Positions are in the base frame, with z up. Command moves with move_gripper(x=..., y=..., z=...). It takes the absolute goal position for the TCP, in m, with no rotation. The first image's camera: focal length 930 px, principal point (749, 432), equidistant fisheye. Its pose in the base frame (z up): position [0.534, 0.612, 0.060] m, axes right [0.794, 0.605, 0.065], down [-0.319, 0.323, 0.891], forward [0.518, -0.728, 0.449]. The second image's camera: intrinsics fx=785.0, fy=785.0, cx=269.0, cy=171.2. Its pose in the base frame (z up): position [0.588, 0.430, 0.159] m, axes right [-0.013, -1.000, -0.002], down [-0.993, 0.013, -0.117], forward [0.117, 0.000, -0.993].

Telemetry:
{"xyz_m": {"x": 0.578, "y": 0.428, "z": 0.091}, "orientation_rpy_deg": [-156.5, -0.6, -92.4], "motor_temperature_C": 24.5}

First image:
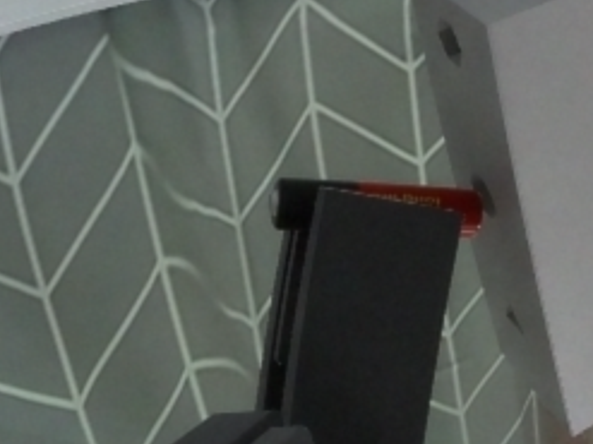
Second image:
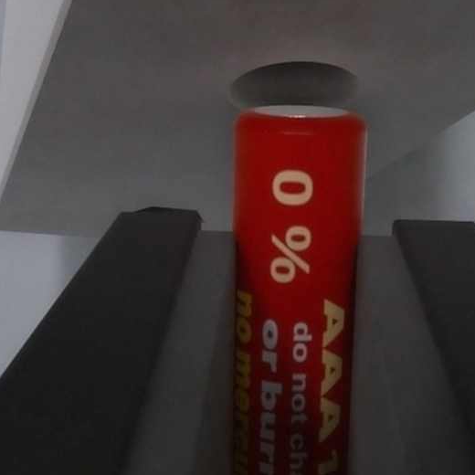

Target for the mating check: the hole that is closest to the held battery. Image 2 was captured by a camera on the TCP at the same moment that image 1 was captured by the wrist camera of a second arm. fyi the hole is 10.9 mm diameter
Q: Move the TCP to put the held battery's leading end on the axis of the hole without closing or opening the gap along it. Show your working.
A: Now at {"x": 0.578, "y": 0.428, "z": 0.091}
Move by {"x": -0.001, "y": 0.000, "z": -0.003}
x: 0.578 - 0.001 = 0.577
y: 0.428 + 0.000 = 0.428
z: 0.091 - 0.003 = 0.088
So: move_gripper(x=0.577, y=0.428, z=0.088)

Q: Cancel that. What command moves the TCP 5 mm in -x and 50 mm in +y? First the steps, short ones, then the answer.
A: Now at {"x": 0.578, "y": 0.428, "z": 0.091}
Move by {"x": -0.005, "y": 0.050, "z": 0.000}
x: 0.578 - 0.005 = 0.573
y: 0.428 + 0.050 = 0.478
z: 0.091 + 0.000 = 0.091
So: move_gripper(x=0.573, y=0.478, z=0.091)
